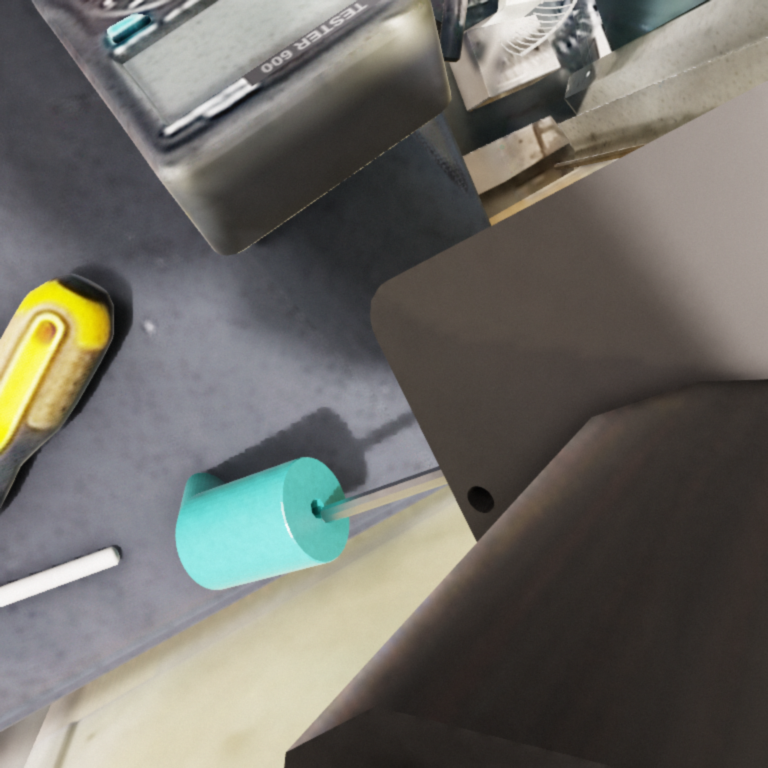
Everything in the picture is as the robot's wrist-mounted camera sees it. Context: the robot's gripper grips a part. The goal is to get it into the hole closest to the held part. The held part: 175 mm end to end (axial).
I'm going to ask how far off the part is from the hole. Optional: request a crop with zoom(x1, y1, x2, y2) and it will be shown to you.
zoom(300, 470, 420, 590)
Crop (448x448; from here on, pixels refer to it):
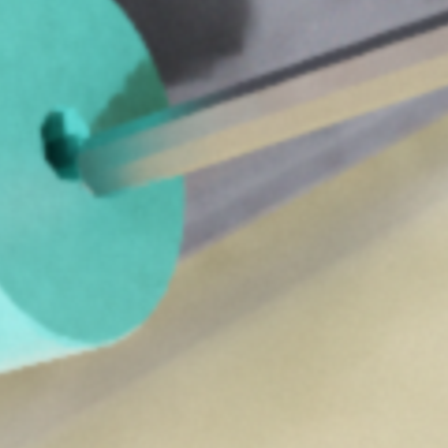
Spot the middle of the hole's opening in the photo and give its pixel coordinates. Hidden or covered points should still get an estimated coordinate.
[66, 143]
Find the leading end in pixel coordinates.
[89, 170]
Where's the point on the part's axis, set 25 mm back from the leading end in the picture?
[355, 77]
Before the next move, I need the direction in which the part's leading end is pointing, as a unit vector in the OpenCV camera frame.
[-0.83, 0.36, 0.42]
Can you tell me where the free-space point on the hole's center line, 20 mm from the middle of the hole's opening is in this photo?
[275, 80]
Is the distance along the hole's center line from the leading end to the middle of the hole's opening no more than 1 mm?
Yes
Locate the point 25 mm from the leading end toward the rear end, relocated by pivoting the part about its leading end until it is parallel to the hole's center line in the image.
[353, 92]
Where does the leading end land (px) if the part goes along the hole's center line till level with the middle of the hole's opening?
[88, 171]
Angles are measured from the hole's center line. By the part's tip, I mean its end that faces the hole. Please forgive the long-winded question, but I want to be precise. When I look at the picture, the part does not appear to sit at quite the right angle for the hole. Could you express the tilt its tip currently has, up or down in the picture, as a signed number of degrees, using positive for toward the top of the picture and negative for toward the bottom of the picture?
-2°
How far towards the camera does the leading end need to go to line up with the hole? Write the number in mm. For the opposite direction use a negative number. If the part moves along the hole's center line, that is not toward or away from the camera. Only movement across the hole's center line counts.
2
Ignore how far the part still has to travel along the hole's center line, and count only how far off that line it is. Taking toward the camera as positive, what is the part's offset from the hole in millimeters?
-2 mm
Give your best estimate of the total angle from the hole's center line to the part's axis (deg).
3°
